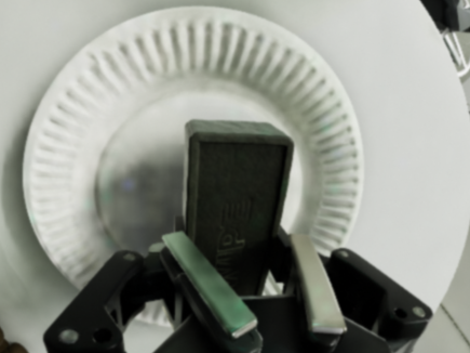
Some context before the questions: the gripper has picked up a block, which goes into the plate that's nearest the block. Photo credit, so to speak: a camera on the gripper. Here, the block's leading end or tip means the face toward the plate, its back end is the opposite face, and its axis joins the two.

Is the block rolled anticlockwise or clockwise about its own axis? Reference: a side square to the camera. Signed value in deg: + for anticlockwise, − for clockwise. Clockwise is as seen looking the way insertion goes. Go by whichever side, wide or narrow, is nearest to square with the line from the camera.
-20

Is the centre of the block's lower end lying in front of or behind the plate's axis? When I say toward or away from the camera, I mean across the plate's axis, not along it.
Behind

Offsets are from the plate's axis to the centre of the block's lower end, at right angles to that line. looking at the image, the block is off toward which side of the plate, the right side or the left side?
the right side

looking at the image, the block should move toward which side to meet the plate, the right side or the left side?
the left side

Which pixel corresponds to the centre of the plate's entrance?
(210, 206)

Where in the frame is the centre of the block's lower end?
(221, 222)

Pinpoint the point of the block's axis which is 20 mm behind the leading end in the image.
(227, 241)

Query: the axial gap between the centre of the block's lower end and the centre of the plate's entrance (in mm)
6.2

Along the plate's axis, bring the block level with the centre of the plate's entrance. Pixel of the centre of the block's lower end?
(220, 217)
